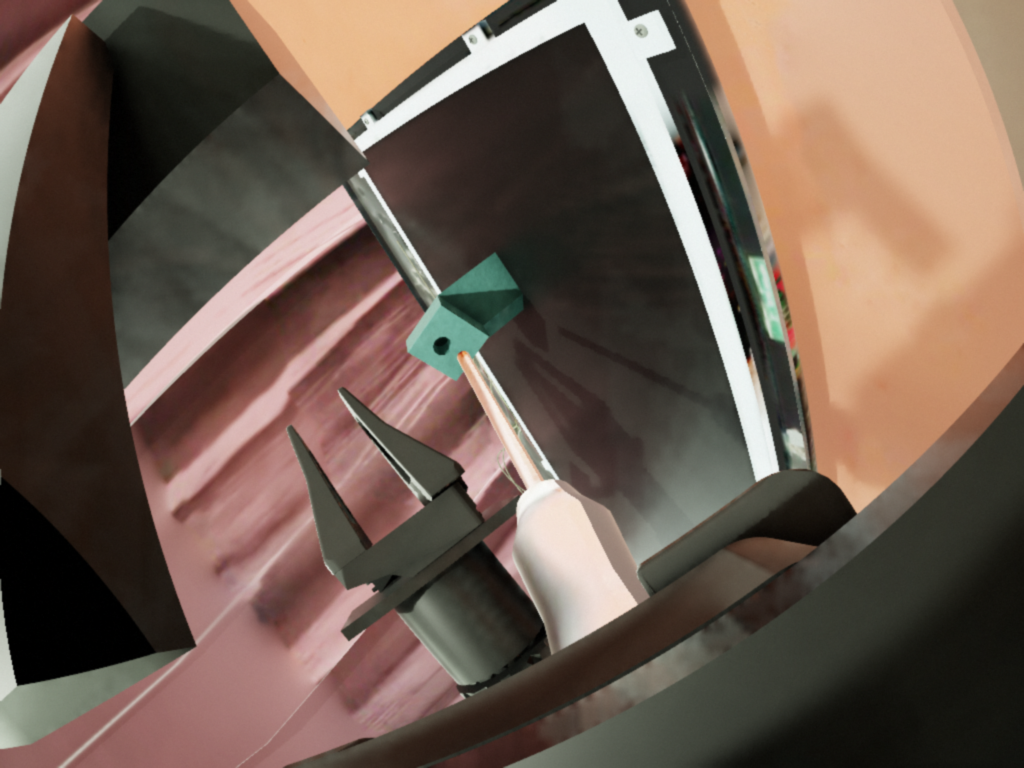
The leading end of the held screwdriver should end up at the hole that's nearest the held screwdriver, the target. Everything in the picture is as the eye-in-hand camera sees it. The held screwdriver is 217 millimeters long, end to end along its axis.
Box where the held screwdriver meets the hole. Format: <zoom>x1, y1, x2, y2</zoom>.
<zoom>400, 300, 500, 400</zoom>
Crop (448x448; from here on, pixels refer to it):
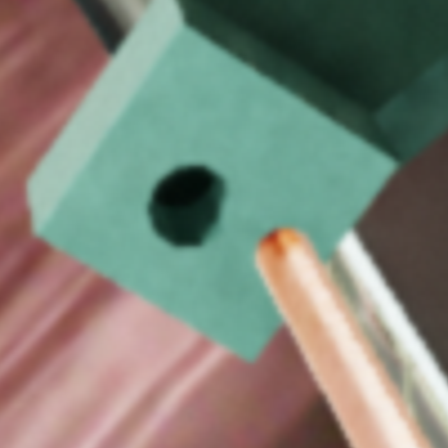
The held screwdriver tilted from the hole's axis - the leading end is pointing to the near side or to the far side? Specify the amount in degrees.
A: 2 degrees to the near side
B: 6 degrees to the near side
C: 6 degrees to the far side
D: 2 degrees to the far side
B
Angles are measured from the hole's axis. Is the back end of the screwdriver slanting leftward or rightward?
It slants rightward.
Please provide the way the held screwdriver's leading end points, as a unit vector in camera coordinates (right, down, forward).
[-0.29, -0.47, 0.83]
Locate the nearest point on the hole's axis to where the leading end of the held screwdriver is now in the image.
(214, 276)
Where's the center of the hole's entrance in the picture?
(190, 206)
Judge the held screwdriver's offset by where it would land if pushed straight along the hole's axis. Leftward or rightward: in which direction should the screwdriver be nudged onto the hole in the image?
Leftward
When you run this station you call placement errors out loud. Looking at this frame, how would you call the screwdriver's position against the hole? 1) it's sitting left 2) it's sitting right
2
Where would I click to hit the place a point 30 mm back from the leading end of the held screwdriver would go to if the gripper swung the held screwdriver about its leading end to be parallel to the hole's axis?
(332, 368)
